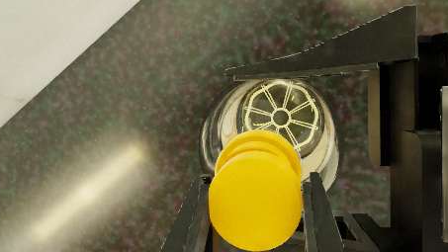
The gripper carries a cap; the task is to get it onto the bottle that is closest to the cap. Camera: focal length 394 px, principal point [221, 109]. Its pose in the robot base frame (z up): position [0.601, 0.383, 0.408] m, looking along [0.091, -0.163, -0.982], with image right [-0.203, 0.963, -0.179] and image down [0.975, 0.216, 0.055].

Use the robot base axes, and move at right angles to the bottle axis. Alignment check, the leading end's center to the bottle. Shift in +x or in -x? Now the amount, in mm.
-x, 3.0 mm

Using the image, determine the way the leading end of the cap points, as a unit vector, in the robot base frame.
[0.02, 0.00, -1.00]

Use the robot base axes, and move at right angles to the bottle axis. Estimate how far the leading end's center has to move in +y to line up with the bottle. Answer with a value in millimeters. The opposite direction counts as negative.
-1.8

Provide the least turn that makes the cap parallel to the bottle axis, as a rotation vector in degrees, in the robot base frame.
[0, 1, 0]

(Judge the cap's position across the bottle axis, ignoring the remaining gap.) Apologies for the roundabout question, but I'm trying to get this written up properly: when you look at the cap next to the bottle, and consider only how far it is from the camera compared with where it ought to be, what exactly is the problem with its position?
It's too far from the camera

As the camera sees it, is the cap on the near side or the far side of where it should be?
the far side

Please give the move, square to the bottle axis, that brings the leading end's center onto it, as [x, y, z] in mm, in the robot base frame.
[-3.0, -1.8, 0.0]

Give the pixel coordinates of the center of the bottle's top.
[253, 183]

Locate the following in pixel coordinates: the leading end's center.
[256, 194]

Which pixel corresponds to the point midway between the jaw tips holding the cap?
[257, 185]

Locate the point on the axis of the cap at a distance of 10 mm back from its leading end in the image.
[253, 202]

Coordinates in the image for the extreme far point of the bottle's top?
[241, 217]

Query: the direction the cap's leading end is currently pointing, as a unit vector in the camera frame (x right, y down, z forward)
[0.18, -0.04, 0.98]

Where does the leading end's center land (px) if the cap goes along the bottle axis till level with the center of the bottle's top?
[257, 193]

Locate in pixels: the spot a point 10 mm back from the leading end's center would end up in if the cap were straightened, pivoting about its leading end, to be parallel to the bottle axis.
[253, 203]
